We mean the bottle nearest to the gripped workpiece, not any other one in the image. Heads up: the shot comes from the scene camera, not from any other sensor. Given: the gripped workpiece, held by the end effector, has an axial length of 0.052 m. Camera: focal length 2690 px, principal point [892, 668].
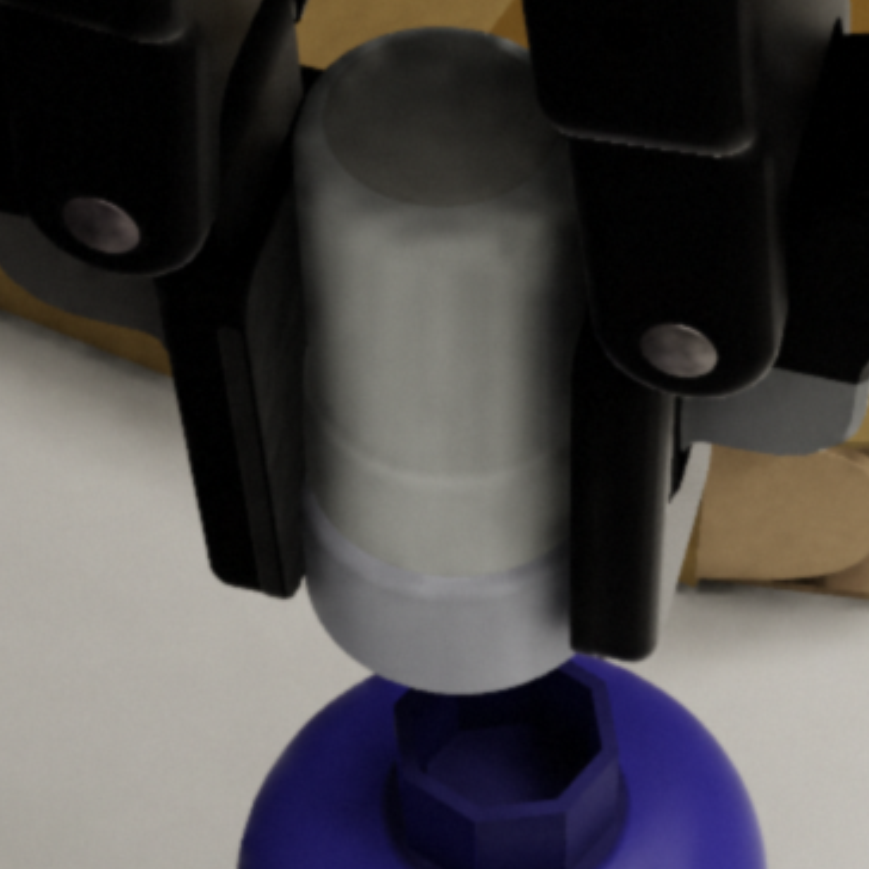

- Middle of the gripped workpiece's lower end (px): [463, 565]
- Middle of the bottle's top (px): [506, 727]
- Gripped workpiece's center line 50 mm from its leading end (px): [442, 133]
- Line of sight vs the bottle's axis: 35.1°
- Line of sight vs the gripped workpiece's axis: 34.0°
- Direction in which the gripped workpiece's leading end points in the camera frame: [-0.11, 0.53, 0.84]
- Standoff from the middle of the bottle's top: 20.6 mm
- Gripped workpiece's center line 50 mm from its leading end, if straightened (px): [455, 90]
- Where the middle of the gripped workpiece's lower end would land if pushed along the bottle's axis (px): [466, 713]
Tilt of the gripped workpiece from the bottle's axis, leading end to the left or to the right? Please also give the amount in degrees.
Right, 0.9°
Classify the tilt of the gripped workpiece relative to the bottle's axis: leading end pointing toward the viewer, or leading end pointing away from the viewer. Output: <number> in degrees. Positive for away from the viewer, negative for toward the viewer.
4.5
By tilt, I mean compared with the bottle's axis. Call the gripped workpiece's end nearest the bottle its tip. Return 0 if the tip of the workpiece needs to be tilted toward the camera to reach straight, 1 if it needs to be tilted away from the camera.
0
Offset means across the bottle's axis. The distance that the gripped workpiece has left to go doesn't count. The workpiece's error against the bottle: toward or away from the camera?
Away
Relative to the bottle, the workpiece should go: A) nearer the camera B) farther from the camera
A
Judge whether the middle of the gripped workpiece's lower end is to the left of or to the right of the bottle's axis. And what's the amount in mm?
Left, 3.4 mm
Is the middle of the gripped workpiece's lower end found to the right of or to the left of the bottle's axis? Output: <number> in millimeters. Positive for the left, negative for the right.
3.4
